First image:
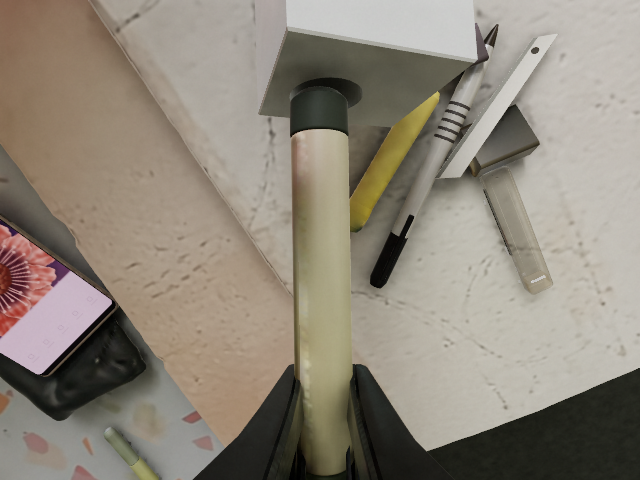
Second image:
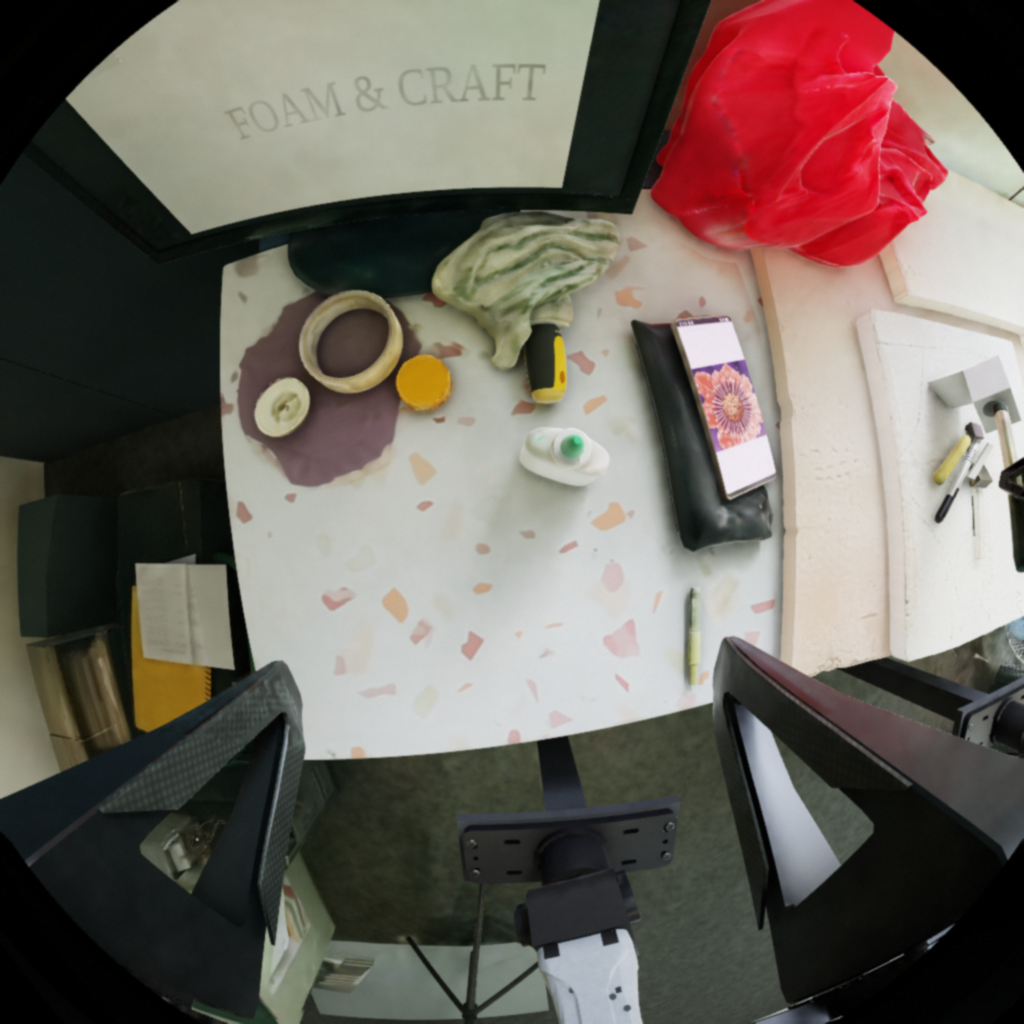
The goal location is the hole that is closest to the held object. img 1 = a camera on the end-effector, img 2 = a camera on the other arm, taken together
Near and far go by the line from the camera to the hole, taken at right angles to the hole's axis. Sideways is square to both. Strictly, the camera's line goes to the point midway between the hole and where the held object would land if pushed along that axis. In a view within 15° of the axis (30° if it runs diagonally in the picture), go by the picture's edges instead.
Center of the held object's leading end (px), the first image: [318, 95]
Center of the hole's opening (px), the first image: [326, 97]
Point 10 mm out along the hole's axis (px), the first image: [327, 131]
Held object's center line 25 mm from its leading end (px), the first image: [320, 191]
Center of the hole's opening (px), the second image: [992, 408]
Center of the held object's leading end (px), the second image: [999, 405]
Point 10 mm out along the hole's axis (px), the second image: [994, 417]
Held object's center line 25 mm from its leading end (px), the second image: [1004, 428]
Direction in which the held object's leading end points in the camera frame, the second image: [0.38, -0.86, 0.35]
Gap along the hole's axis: 4.2 mm
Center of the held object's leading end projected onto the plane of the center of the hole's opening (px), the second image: [998, 402]
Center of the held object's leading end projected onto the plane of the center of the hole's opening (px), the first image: [318, 80]

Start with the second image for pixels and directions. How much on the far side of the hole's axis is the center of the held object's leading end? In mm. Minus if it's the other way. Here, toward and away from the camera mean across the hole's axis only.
-5.5

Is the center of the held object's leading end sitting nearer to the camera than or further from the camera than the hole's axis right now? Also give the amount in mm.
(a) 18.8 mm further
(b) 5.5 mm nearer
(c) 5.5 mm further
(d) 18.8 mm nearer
b

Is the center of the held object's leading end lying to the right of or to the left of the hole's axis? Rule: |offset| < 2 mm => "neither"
Right

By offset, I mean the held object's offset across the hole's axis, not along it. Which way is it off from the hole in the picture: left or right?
Right

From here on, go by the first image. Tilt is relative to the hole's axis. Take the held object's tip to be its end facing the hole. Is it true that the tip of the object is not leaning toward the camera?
No

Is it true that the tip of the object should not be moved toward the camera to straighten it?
Yes

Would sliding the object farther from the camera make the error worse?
No
